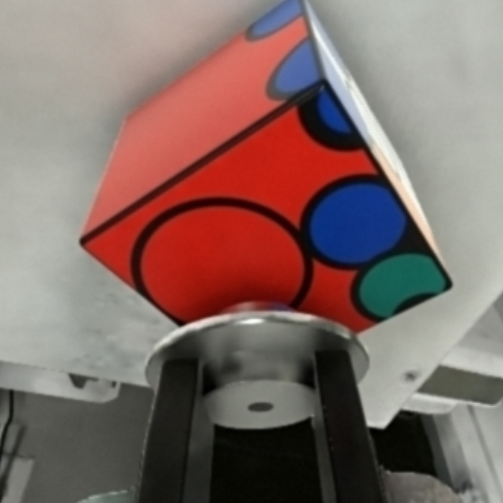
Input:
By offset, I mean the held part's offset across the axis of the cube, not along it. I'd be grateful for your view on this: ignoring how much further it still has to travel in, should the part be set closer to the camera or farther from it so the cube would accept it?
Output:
closer
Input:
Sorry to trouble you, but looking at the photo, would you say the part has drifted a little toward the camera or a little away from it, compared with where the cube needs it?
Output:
away
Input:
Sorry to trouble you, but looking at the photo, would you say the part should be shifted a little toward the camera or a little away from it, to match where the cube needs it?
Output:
toward
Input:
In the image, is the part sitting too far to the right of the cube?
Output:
No
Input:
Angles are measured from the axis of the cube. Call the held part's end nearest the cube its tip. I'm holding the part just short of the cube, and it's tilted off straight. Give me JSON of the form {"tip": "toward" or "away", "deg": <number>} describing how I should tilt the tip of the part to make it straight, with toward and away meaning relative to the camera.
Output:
{"tip": "away", "deg": 14}
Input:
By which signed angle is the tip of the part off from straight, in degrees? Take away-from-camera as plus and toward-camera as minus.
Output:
-14°
